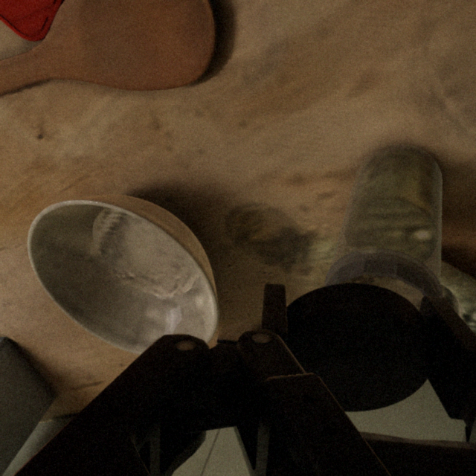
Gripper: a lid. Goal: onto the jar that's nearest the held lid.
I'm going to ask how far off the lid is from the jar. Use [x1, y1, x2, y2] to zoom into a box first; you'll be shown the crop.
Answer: [170, 160, 460, 450]
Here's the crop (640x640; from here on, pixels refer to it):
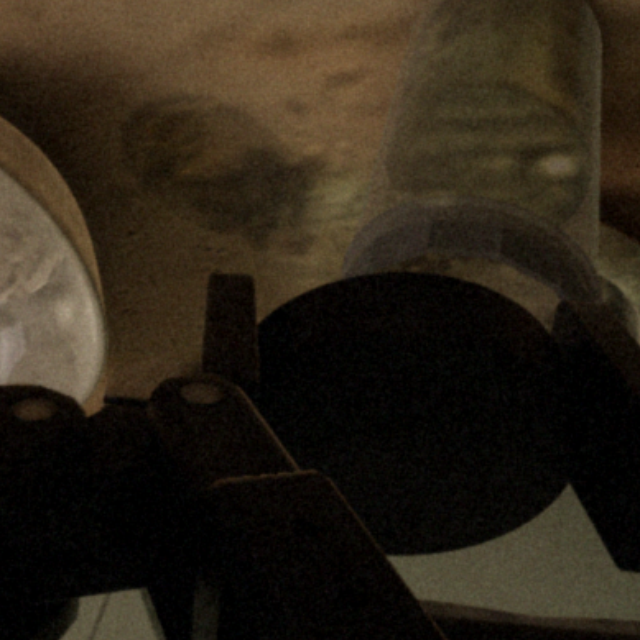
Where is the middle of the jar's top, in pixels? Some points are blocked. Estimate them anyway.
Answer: [459, 340]
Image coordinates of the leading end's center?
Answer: [392, 391]
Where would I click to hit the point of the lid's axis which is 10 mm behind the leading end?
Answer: [399, 443]
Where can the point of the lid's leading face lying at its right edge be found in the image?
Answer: [561, 396]
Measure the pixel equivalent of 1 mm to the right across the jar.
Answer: 5.8
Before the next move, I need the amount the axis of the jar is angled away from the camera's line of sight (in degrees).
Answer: 46°
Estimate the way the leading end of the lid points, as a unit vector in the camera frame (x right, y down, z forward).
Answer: [0.09, -0.60, 0.79]
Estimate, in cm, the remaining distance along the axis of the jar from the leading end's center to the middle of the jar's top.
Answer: 2.78 cm
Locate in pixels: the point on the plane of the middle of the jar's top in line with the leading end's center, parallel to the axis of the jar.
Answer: [414, 271]
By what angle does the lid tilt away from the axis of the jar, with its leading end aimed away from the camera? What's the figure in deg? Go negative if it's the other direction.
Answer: 1
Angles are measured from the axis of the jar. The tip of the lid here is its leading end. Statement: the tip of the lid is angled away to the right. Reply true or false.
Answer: false
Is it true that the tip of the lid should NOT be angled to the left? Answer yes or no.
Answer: yes
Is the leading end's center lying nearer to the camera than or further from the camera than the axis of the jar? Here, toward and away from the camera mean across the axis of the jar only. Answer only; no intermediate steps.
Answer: Nearer
